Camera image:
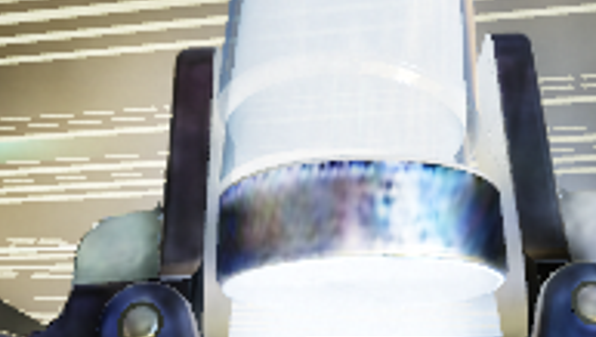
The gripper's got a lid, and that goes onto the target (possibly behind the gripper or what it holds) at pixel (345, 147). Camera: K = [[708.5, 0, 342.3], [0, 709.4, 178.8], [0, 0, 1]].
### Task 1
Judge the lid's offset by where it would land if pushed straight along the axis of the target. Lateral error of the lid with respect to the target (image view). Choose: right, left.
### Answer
Right
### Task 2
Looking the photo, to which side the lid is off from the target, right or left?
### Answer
Right
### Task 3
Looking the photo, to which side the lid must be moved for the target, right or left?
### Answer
Left
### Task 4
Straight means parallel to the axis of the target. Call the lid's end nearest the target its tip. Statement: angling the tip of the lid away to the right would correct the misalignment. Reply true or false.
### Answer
true
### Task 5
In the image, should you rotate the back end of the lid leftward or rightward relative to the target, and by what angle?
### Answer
Leftward, 4°
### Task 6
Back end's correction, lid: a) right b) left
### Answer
b
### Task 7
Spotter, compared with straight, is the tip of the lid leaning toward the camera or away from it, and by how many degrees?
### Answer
Toward the camera, 10°
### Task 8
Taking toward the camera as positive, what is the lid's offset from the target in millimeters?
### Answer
-3 mm
